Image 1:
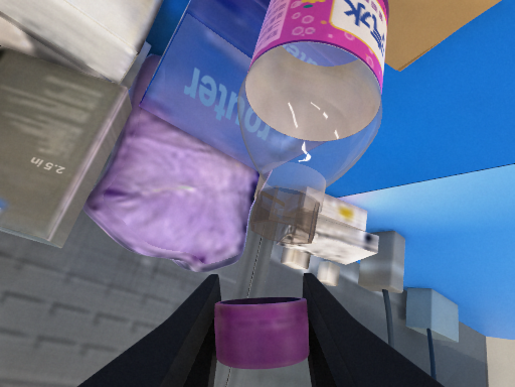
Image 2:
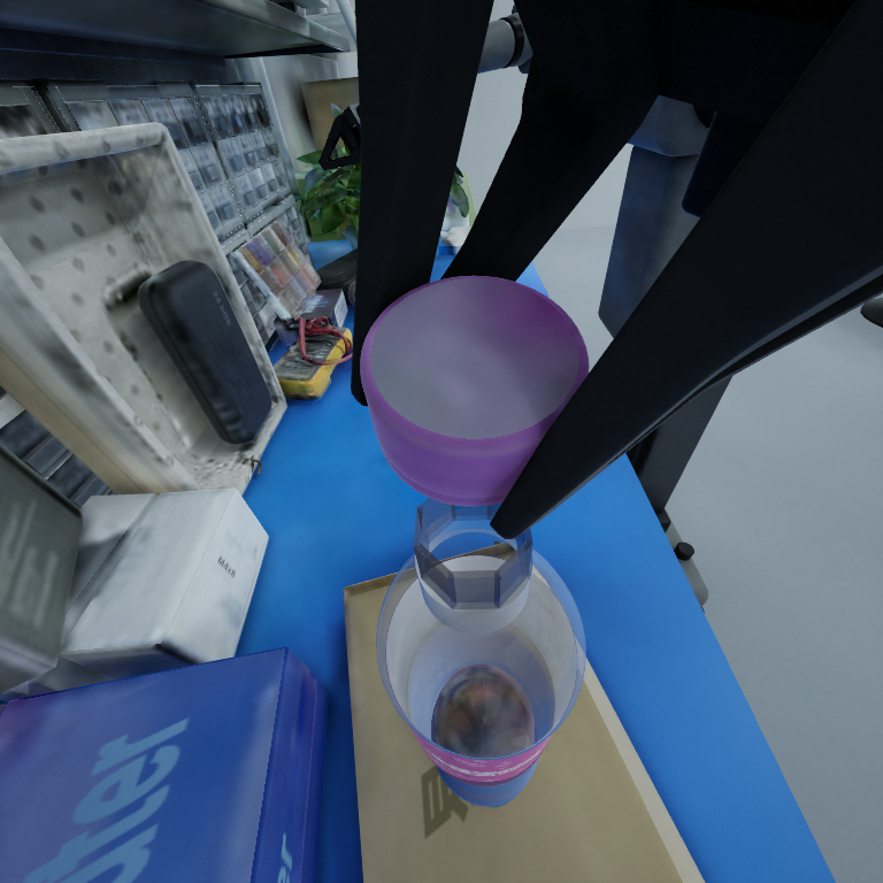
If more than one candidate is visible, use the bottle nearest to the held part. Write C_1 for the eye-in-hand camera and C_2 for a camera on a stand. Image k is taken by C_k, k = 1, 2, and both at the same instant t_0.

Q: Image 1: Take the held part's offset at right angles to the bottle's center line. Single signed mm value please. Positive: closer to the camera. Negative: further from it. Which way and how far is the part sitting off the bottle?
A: 3

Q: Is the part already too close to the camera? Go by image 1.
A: Yes

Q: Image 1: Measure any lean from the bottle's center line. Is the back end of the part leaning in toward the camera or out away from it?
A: away

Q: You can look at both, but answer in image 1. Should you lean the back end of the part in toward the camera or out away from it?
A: toward

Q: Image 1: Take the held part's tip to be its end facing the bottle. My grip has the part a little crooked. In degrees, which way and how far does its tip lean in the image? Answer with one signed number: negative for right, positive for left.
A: 15°

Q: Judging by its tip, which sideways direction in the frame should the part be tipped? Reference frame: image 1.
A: Right

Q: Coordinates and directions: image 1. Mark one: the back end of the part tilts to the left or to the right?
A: right

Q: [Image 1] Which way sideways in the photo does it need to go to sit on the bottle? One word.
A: right
